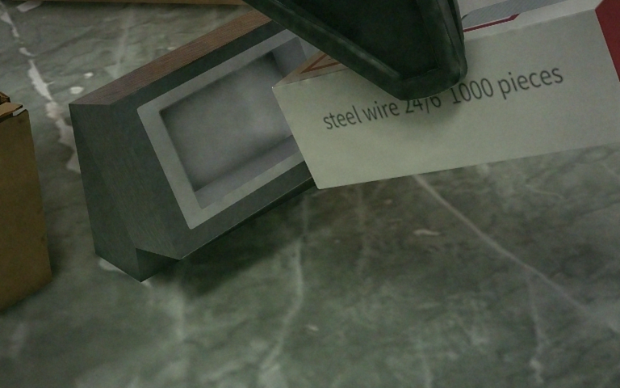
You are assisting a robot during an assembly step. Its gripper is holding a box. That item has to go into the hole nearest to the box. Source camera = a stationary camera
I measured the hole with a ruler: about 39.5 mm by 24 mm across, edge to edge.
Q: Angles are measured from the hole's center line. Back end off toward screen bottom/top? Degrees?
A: Toward screen top, 11°
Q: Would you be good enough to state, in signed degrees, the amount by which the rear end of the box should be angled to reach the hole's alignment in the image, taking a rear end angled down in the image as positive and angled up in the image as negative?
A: +11°
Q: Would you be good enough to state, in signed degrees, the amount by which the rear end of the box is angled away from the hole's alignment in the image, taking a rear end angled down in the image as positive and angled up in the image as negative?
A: -11°
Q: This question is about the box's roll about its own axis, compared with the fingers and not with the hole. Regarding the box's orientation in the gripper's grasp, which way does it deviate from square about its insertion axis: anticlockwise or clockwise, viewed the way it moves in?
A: Anticlockwise
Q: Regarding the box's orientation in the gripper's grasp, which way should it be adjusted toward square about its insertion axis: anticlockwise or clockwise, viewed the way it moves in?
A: Clockwise
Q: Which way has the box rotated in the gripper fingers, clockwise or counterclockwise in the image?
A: Counterclockwise
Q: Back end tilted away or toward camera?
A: away
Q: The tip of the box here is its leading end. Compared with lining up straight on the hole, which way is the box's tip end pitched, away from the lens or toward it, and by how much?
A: Toward the lens, 14°
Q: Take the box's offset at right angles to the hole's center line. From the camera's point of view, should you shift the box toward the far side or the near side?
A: The near side
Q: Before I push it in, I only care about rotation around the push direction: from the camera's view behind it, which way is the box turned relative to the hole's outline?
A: Counterclockwise
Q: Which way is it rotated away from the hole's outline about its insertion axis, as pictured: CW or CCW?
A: CCW
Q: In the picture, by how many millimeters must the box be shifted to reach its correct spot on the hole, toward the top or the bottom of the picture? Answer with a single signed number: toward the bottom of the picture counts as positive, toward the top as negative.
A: +6 mm
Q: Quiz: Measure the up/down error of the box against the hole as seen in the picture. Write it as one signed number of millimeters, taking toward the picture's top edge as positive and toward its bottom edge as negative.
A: +6 mm
